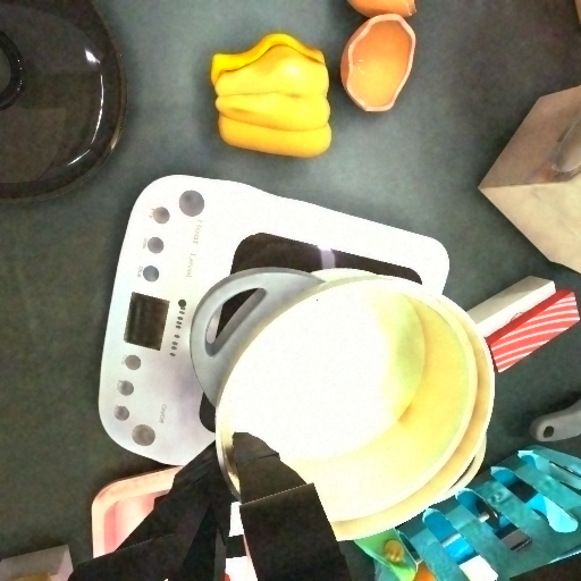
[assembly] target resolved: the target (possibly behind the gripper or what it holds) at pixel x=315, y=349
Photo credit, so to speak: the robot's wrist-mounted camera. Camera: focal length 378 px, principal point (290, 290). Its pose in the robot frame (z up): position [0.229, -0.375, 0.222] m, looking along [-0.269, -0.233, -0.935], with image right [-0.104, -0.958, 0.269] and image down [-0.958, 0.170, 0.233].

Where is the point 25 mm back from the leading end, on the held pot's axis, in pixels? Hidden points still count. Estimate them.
(339, 383)
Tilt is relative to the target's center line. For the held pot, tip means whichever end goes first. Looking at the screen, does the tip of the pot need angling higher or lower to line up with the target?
Lower
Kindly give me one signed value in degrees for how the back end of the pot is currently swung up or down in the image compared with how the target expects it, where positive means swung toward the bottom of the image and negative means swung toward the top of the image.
+2°
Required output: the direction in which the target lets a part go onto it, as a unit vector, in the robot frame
[0.00, 0.00, -1.00]
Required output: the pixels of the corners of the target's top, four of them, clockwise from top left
(218, 176), (459, 243), (384, 474), (157, 466)
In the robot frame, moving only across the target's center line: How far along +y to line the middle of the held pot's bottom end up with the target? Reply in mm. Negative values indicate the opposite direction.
-0.8
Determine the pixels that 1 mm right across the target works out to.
1.7
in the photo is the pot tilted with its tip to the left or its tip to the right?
right
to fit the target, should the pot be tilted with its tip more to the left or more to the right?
left
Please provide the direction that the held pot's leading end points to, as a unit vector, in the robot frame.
[0.02, -0.07, -1.00]
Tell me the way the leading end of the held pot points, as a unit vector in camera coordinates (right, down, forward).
[-0.21, -0.26, 0.94]
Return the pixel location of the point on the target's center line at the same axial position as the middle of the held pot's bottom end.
(325, 361)
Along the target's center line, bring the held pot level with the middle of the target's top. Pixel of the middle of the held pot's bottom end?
(313, 348)
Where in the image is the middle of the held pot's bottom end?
(323, 359)
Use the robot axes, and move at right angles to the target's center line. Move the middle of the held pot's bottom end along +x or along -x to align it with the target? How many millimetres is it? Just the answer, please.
1.0 mm -x
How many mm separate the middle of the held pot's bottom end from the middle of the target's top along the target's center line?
15.6 mm
